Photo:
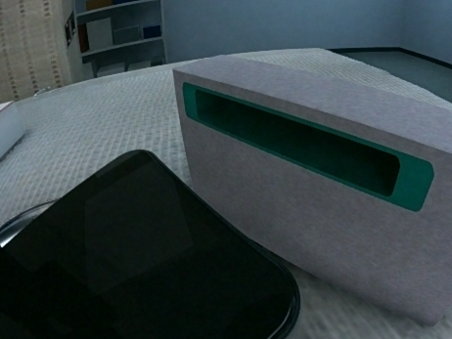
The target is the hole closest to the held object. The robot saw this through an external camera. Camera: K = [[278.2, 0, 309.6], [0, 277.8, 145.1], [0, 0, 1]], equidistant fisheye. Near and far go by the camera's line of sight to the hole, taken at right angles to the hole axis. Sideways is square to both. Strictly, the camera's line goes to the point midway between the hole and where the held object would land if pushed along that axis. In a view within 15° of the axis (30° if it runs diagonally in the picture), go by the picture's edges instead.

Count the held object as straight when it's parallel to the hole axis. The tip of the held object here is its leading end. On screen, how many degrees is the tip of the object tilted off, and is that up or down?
3°, up
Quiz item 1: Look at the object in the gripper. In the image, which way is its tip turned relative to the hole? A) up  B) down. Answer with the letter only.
A
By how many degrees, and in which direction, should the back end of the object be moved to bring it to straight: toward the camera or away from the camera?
12°, toward the camera
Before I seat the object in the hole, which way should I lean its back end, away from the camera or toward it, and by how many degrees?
Toward the camera, by 12 degrees.
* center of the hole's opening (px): (273, 133)
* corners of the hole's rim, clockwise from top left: (194, 88), (402, 158), (390, 198), (197, 119)
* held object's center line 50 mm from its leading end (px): (58, 321)
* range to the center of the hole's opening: 8.9 cm
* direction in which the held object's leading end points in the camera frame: [0.62, -0.53, 0.58]
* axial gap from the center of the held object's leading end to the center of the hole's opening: 32.9 mm
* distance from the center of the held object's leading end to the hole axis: 5.1 mm
